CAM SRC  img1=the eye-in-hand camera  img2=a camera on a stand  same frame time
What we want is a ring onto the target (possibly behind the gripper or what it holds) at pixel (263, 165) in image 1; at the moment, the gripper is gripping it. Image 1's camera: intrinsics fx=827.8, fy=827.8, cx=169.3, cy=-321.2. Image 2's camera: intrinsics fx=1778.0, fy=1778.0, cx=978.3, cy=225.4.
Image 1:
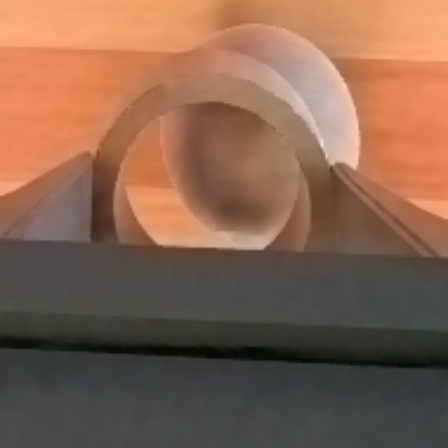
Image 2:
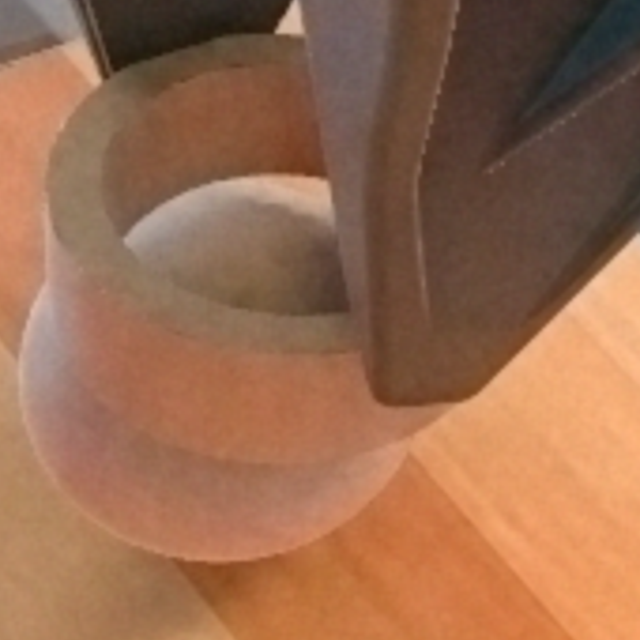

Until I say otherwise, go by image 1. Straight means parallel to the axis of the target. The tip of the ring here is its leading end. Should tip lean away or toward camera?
away
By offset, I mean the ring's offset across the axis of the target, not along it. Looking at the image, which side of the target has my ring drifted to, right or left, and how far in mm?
Left, 9.6 mm
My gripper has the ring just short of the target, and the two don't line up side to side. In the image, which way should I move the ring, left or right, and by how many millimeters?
Right, 9.6 mm
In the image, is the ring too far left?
Yes
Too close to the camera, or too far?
Too close.
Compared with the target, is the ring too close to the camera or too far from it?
Too close
